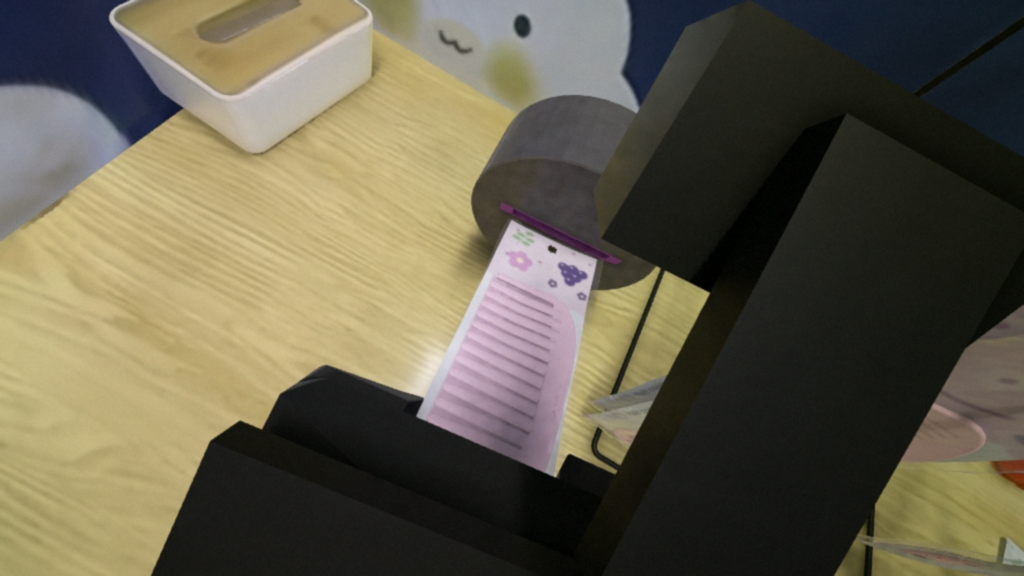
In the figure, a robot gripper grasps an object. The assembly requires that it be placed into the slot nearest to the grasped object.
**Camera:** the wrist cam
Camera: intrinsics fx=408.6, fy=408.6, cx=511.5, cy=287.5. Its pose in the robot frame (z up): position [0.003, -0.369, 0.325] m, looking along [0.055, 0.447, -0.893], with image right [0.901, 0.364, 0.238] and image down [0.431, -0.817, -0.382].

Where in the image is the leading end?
(556, 238)
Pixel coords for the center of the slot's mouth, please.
(560, 235)
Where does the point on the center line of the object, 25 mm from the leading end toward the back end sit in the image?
(548, 263)
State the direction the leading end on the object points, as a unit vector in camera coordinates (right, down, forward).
[0.25, -0.66, 0.71]
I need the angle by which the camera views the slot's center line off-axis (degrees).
54
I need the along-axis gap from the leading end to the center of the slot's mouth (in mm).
3.5
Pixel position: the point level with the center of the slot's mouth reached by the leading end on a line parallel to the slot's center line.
(557, 234)
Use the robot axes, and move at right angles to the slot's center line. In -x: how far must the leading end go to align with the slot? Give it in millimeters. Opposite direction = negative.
-1.6
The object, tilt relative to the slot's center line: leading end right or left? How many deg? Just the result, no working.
3° left
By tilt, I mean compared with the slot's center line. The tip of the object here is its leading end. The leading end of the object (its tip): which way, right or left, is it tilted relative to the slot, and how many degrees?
Left, 3°
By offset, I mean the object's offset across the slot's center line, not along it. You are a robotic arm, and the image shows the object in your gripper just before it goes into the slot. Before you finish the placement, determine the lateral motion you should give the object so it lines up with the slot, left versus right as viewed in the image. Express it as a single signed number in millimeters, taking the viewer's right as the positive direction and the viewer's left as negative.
+1.6 mm
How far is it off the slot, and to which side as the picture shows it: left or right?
1.6 mm to the left
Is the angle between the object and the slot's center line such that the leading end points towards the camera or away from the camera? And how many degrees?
19° away
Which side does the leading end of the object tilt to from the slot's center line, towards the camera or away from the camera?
away
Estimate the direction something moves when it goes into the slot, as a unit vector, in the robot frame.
[0.00, 1.00, 0.00]
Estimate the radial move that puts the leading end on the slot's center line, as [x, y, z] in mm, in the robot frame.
[1.6, 0.0, 0.3]
